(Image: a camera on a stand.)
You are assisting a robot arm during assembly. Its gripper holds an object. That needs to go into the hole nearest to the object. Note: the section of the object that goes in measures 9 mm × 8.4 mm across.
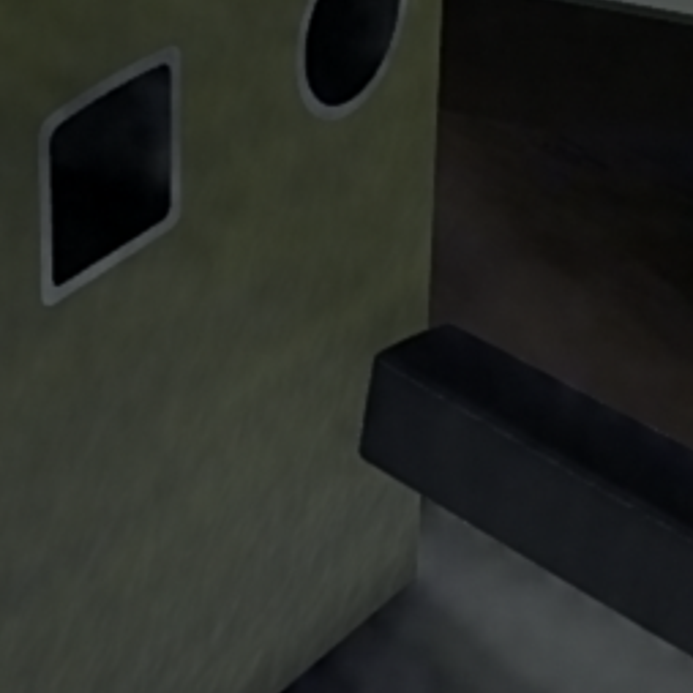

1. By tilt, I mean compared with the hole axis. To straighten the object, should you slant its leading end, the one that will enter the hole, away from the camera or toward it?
toward
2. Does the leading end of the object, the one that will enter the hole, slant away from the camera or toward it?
away
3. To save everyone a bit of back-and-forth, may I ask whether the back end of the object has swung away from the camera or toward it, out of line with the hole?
Toward
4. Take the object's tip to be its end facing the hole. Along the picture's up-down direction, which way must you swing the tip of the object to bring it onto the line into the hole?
Downward
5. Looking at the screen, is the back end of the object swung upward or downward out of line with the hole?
downward
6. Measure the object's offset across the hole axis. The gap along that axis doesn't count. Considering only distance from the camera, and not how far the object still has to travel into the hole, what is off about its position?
It is too far from the camera
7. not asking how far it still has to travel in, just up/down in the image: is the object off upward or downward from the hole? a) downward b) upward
a
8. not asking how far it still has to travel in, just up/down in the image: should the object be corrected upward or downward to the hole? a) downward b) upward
b
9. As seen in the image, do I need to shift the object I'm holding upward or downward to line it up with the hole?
upward
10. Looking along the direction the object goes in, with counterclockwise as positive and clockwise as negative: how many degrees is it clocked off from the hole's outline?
-6.8°
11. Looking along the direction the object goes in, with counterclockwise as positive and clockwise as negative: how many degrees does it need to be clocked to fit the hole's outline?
6.8°
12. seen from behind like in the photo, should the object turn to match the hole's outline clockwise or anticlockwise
anticlockwise
